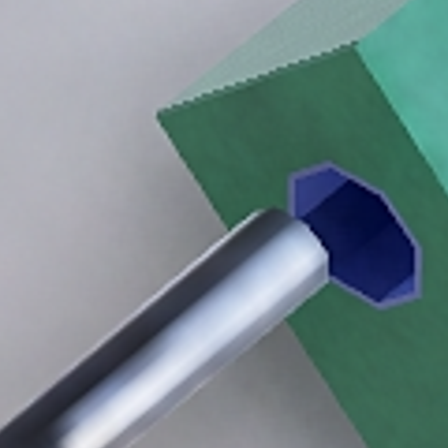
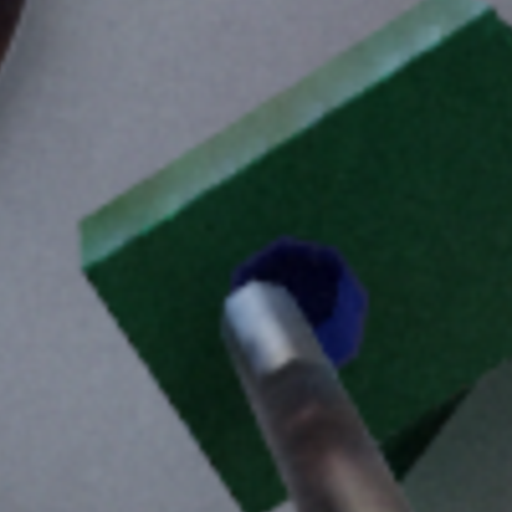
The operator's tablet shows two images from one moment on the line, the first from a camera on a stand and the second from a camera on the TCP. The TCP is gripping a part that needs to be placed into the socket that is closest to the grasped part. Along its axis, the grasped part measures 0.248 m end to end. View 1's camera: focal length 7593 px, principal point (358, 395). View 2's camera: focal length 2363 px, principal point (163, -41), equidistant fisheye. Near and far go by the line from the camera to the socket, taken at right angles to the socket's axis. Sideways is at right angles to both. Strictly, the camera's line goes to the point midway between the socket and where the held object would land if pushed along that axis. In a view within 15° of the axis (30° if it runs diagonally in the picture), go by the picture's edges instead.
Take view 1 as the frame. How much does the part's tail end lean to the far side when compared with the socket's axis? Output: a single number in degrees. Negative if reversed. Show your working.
If it were straight, the part would be seen about 57° from end-on
It's seen about 59° from end-on
Its tail end leans 59 - 57 = 2° to the far side, so its leading end points to the near side
Answer: 2
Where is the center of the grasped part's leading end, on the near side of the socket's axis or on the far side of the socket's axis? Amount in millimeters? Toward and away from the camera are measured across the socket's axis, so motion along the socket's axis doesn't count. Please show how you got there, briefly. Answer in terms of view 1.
View 1: leading end at (295, 243), socket at (354, 235)
View 2: leading end at (261, 323), socket at (296, 312)
Let g be the gap along the axis, d the offset away from view 1's camera, and s the offset downward in view 1
s ≈ -2.5 mm
In view 1 it looks 3.9 mm out along the axis: 0.84 g + 0.54 d = 3.9
In view 2 it looks -0.4 mm out along the axis: 0.23 g + 0.92 d - 0.33 s = -0.4
Solving: g = 6.6 mm, d = -3.0 mm
Answer: Near side, 3.0 mm
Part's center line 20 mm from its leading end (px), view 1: (122, 386)
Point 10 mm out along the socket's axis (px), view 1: (271, 303)
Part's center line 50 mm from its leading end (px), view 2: (340, 484)
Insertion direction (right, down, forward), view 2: [-0.04, -0.06, 1.00]
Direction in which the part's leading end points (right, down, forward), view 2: [-0.07, -0.08, 0.99]
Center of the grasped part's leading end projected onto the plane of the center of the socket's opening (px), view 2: (255, 309)
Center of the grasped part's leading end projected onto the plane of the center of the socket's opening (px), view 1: (350, 198)
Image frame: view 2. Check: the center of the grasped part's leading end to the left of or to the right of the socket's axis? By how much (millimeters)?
Left, 3.9 mm
